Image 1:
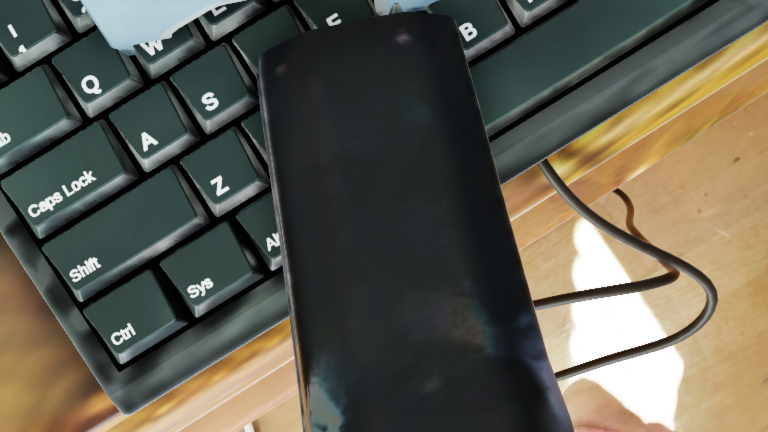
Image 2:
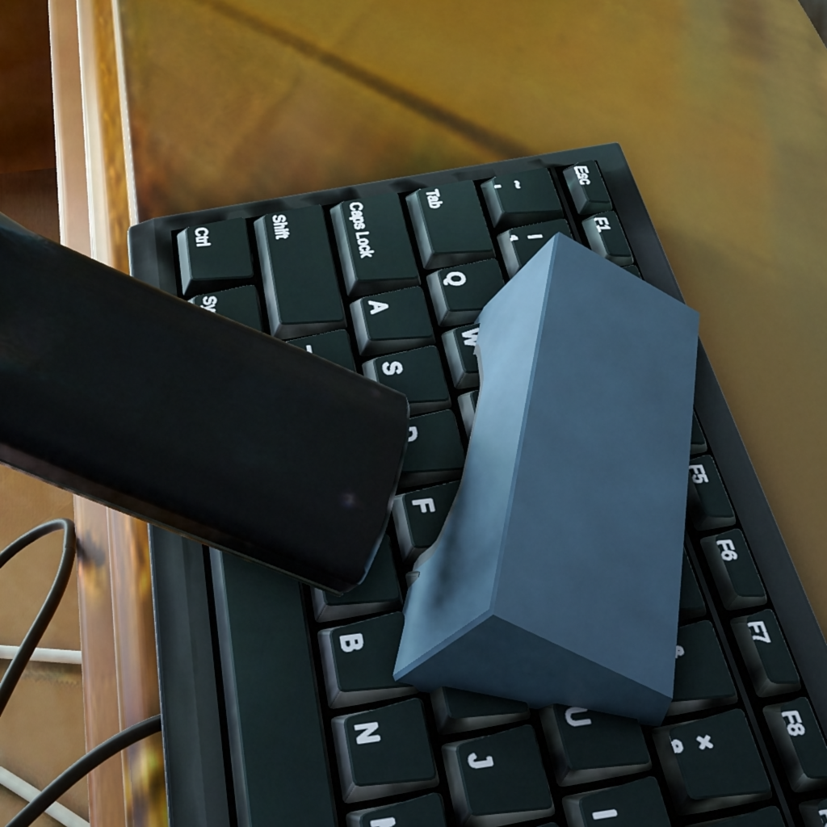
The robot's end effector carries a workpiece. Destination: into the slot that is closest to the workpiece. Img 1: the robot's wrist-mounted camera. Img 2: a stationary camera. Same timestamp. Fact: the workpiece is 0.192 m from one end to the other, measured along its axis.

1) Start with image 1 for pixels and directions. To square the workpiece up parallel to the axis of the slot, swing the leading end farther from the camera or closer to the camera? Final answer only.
Farther
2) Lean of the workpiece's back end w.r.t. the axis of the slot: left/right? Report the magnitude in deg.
Right, 1°
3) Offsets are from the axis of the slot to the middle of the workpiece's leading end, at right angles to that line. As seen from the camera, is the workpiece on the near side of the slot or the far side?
near
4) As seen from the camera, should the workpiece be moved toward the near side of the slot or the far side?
far
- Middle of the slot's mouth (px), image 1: (267, 23)
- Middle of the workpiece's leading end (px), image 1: (351, 33)
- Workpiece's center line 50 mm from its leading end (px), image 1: (383, 215)
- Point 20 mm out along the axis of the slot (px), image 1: (273, 84)
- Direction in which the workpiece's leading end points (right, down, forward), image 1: [-0.16, -0.89, 0.44]
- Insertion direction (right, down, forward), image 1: [-0.15, -0.86, 0.48]
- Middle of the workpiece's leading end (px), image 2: (391, 486)
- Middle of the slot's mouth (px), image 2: (451, 442)
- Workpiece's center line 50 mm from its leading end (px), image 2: (164, 385)
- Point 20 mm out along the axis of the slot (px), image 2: (372, 402)
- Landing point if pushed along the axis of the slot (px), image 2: (444, 512)
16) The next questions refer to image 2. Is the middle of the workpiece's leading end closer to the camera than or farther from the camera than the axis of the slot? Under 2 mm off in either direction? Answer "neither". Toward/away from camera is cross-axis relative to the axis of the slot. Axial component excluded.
Closer
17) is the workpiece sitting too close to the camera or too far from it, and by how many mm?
too close to the camera, 16.1 mm
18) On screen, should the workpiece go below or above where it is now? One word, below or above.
above
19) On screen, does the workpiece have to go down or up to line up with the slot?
Up
